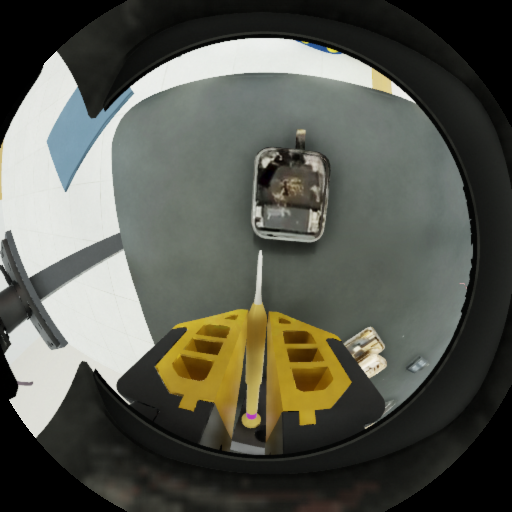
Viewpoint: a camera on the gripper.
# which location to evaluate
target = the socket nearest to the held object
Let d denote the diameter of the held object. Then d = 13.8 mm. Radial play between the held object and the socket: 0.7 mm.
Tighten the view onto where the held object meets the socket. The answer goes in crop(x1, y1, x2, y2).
crop(200, 360, 300, 460)
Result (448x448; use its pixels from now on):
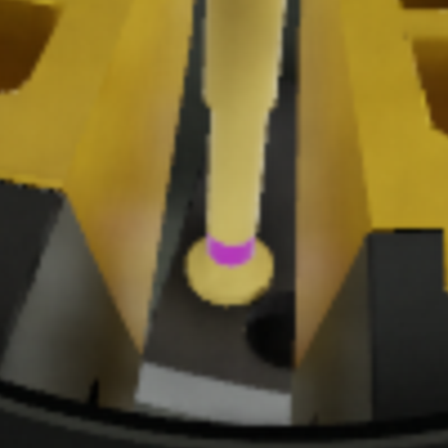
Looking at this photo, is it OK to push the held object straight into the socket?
Not yet. Swing the held object's back end 7 degrees right and 9 degrees towards the camera, pivoting on its leading end. Move the held object 13.1 mm right and 5.1 mm towards the camera. Then guide it straight in.
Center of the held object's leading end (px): [229, 275]
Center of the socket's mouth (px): [291, 329]
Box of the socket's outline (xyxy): [244, 291, 337, 369]
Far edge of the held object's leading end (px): [243, 245]
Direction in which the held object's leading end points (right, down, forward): [-0.04, 0.98, 0.19]
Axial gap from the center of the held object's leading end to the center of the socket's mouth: 3.6 mm
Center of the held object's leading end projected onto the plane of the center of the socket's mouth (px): [227, 281]
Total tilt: 11 degrees
